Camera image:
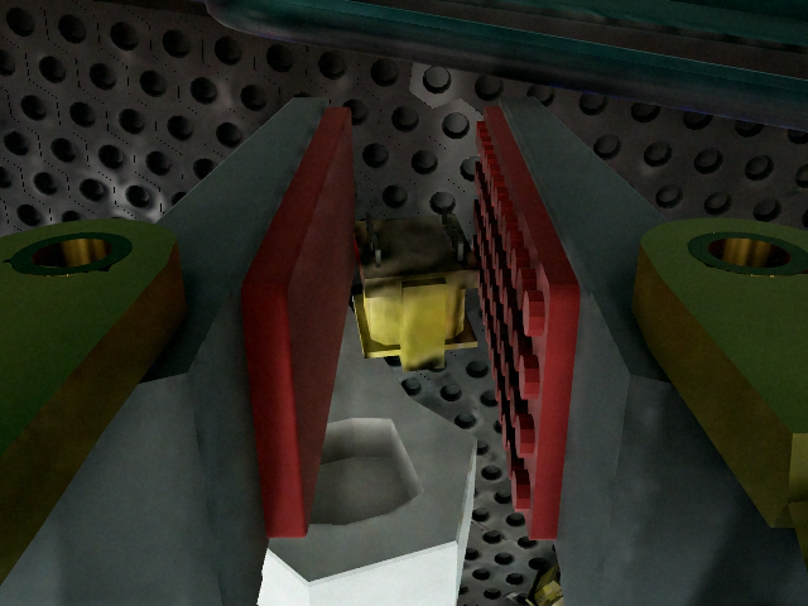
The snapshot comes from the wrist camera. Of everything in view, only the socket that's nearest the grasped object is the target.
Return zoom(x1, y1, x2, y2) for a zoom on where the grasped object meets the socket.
zoom(190, 116, 680, 606)
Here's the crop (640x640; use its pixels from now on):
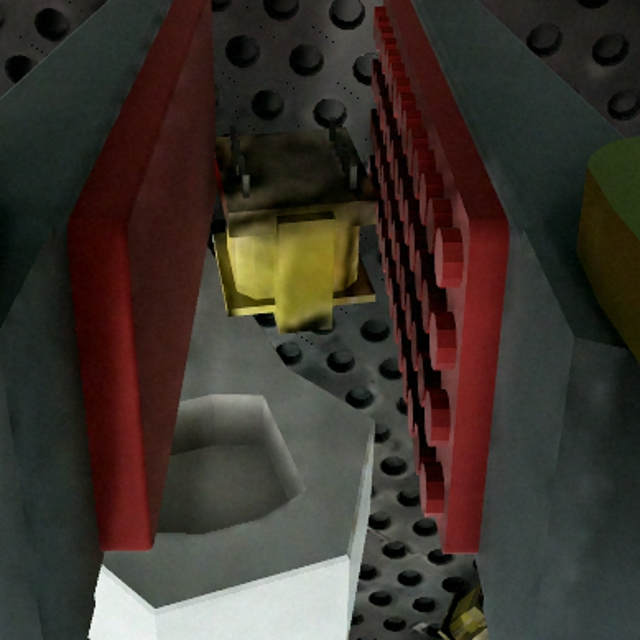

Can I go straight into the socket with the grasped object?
No. Twist the grasped object 9° counterclockwise, as seen from its tail end. Shift the grasped object 10.5 mm left and 5.6 mm away from the camera. Then push it straight in.

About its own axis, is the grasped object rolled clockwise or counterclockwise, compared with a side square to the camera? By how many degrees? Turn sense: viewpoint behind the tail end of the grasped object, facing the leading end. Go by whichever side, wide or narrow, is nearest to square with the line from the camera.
Counterclockwise, 10°

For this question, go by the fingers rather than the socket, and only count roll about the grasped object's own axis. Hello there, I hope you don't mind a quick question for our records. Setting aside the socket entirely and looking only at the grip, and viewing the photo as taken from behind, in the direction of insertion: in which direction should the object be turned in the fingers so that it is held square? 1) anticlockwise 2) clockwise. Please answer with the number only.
2

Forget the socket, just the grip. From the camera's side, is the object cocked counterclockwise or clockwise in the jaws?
counterclockwise
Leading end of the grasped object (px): (290, 280)
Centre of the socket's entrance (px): (208, 458)
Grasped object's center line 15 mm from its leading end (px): (291, 158)
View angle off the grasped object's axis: 54°
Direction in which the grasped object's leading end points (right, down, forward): [0.00, 0.83, 0.56]
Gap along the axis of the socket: 32.5 mm
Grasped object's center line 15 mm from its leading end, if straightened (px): (290, 159)
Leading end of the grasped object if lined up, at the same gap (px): (193, 254)
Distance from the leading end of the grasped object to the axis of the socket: 11.9 mm
